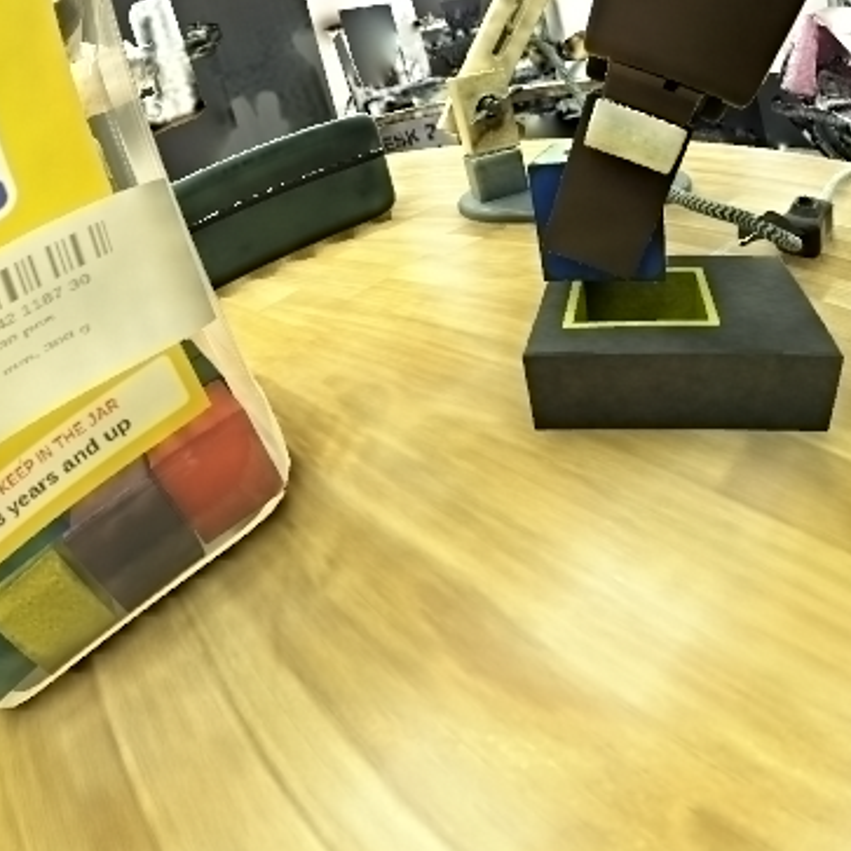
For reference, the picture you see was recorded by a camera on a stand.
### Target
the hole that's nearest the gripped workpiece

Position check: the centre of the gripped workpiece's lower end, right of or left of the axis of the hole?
left
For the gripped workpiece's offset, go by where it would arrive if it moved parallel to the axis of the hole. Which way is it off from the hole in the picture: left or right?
Left
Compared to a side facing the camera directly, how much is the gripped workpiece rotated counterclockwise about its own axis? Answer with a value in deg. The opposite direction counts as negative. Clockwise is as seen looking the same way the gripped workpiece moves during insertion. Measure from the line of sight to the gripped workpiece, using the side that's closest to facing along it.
-7
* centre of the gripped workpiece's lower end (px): (609, 259)
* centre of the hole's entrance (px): (639, 293)
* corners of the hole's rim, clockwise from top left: (582, 273), (694, 270), (709, 320), (572, 323)
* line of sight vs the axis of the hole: 67°
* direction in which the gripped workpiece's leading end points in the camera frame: [0.17, 0.71, 0.68]
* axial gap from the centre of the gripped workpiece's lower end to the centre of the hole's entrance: 0.80 cm
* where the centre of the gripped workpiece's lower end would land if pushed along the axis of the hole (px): (612, 287)
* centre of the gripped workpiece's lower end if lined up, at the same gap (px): (637, 264)
